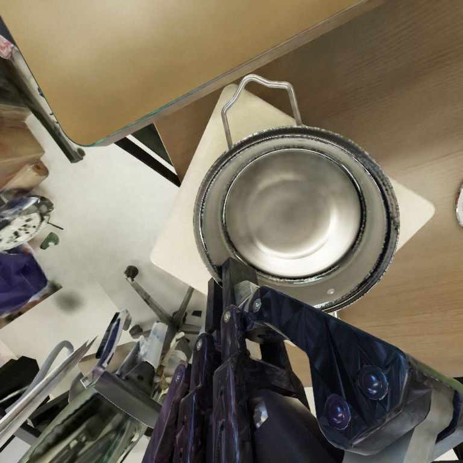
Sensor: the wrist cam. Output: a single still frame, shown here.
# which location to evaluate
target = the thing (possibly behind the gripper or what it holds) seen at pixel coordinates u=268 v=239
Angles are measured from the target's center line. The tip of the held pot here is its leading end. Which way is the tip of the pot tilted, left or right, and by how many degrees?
Right, 4 degrees

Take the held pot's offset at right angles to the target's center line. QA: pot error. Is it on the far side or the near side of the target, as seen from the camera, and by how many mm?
Near side, 22.7 mm

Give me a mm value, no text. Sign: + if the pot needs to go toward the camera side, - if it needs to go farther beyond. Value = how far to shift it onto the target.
-22.7

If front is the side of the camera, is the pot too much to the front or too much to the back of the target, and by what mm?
Too much to the front, 22.7 mm.

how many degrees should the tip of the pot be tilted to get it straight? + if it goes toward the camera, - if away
+3°

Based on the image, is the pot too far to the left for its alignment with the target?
No

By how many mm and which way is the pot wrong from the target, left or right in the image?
11.3 mm right
